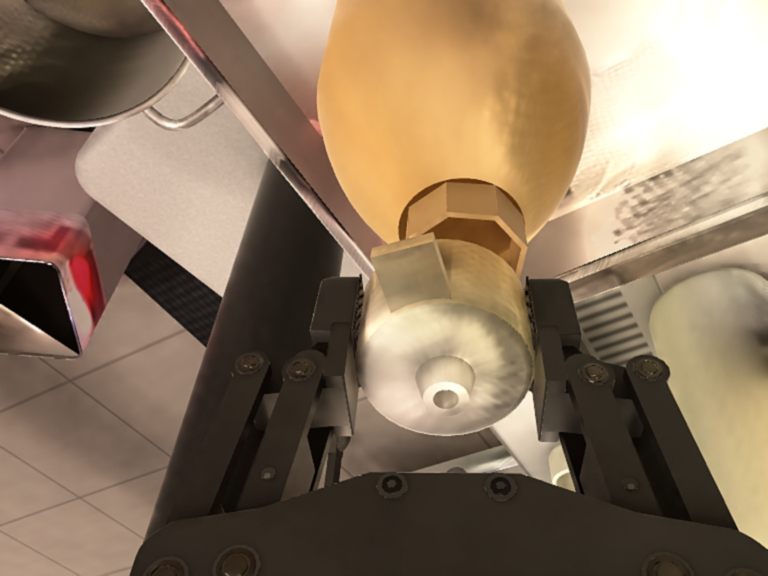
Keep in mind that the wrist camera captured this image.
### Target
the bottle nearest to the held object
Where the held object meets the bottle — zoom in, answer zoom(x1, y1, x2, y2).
zoom(200, 140, 600, 540)
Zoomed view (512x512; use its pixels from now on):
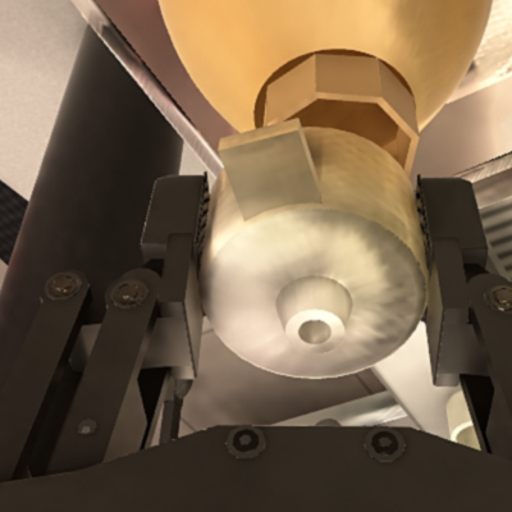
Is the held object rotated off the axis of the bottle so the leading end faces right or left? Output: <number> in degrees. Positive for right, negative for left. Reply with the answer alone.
-1
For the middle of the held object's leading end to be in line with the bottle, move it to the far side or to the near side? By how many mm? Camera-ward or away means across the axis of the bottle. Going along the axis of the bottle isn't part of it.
2.0 mm to the far side
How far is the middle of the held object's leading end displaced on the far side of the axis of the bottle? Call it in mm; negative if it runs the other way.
-2.0
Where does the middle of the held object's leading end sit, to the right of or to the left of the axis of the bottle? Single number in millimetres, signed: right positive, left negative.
-5.3
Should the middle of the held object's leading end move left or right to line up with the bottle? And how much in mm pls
5.3 mm right
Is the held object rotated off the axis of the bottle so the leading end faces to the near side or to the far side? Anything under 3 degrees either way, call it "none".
far side
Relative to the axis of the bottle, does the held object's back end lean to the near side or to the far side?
near side
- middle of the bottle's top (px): (338, 155)
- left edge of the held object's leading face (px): (208, 217)
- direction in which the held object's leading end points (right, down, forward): [0.05, -0.57, 0.82]
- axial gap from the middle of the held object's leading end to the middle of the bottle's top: 18.1 mm
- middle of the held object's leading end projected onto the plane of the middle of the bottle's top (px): (310, 148)
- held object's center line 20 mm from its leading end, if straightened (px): (312, 298)
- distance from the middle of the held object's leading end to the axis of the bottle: 5.7 mm
